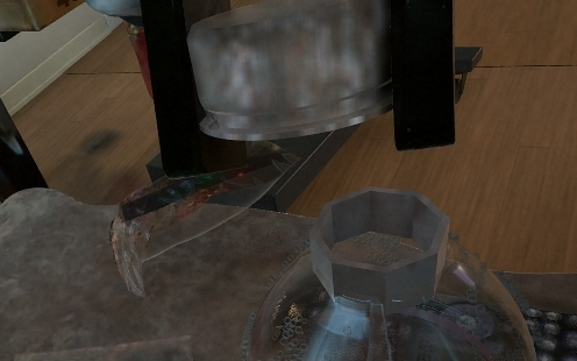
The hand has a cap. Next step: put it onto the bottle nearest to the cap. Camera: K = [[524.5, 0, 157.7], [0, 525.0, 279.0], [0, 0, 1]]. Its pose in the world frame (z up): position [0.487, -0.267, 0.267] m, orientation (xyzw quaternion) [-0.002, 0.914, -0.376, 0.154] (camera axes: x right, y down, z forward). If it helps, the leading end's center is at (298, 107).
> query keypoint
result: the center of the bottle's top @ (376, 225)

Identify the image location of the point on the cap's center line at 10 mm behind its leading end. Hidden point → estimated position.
(292, 36)
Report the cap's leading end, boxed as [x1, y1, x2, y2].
[198, 78, 410, 142]
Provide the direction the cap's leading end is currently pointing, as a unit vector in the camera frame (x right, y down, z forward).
[0.22, 0.84, 0.49]
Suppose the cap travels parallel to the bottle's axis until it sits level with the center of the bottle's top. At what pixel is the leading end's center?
(314, 254)
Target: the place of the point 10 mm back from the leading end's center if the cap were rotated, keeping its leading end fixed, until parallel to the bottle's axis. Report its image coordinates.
(291, 41)
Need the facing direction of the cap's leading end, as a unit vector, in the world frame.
[0.03, 0.24, -0.97]
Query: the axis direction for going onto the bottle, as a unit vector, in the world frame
[0.00, 0.00, -1.00]
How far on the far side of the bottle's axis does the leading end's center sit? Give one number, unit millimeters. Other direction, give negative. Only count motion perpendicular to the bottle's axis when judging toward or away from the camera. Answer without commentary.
-6.8
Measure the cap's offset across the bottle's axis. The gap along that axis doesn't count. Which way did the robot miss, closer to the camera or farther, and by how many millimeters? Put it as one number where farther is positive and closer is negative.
-6.8 mm
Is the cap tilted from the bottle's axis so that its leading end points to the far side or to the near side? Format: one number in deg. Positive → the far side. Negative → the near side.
-14
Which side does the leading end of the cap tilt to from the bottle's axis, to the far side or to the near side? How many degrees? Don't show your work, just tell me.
near side, 14°
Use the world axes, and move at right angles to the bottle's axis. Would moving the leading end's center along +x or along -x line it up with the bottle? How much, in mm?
-x, 11.8 mm
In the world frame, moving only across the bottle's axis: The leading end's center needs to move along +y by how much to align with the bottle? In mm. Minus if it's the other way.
-5.8
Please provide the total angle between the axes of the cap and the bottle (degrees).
14°
